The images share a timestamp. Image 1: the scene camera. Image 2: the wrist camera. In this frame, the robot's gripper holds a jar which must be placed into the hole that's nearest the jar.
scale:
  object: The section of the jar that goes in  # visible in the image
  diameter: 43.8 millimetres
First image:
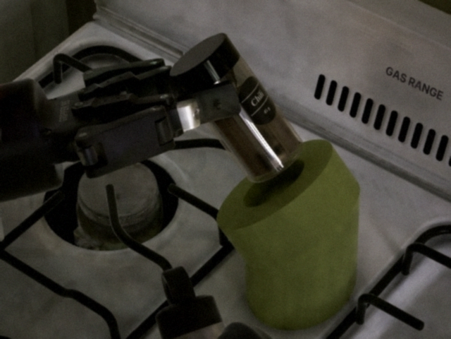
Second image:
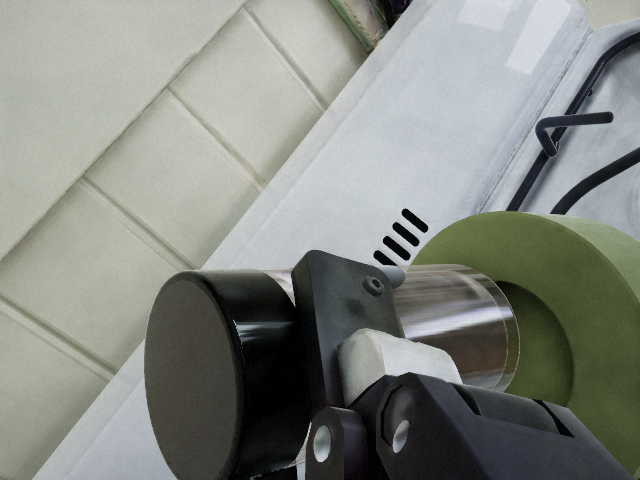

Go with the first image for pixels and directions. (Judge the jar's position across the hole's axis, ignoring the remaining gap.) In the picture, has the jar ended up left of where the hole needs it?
No

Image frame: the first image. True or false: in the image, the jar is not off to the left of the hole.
True
